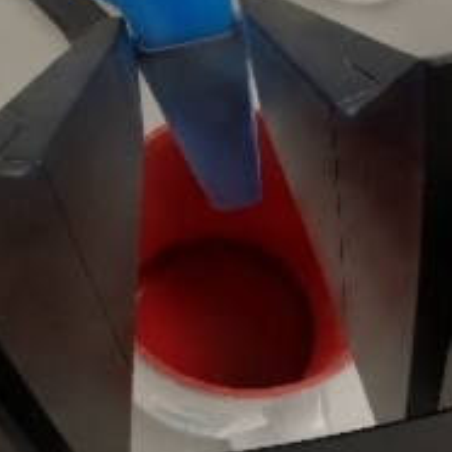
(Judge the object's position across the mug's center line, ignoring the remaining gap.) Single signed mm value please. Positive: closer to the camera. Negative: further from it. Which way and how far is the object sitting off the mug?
-9.7

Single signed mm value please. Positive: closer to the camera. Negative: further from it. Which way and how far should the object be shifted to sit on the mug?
9.7

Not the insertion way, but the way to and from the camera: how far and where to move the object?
9.7 mm closer to the camera

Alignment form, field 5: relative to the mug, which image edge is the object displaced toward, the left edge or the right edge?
Left edge

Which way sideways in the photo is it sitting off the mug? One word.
left

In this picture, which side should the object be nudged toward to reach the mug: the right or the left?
It should be nudged toward the right.

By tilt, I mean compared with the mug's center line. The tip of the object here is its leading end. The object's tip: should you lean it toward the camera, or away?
toward

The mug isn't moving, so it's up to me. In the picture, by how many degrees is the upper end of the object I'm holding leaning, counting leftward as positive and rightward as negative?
12°

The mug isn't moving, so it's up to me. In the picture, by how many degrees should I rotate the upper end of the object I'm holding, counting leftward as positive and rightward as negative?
-12°
